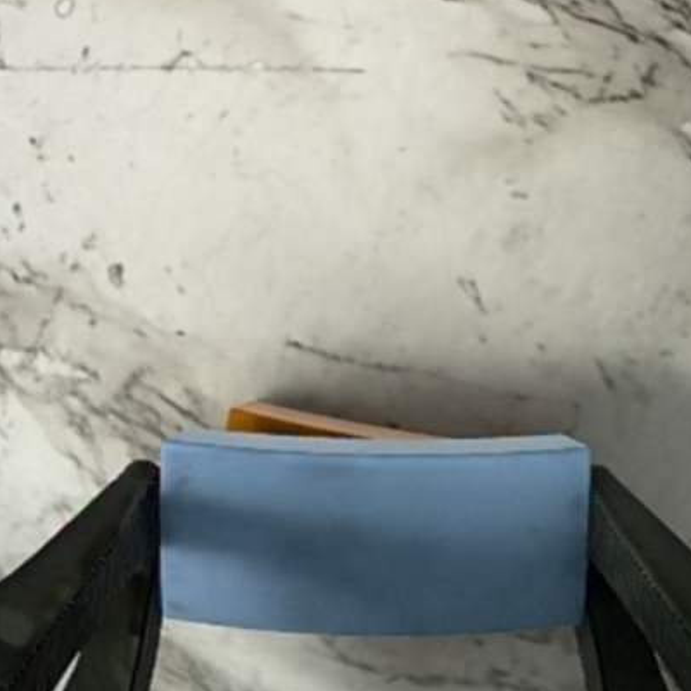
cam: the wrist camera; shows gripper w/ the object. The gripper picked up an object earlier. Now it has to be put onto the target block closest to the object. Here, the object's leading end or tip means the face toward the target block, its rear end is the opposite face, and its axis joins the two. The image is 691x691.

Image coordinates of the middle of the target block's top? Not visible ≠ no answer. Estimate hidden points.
(379, 519)

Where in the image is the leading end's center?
(374, 523)

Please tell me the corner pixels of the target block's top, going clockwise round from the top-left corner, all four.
(227, 405), (564, 462), (531, 613), (201, 553)

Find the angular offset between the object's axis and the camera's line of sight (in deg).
16.2°

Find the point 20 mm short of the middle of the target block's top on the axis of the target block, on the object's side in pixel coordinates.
(370, 556)

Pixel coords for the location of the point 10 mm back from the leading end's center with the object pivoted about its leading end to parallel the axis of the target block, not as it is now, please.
(369, 541)

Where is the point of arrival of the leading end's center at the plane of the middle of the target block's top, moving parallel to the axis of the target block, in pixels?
(377, 510)

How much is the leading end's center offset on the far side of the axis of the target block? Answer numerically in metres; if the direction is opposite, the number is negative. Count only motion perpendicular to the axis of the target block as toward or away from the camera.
-0.002

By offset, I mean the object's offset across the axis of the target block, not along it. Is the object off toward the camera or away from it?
toward

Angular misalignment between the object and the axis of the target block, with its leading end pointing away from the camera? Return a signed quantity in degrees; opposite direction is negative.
1.4

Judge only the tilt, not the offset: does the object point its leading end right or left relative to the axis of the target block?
left

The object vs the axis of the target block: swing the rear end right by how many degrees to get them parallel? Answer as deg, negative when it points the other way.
-3.7

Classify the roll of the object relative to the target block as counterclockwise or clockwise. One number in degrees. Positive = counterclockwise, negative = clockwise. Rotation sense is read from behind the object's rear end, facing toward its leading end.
9.1
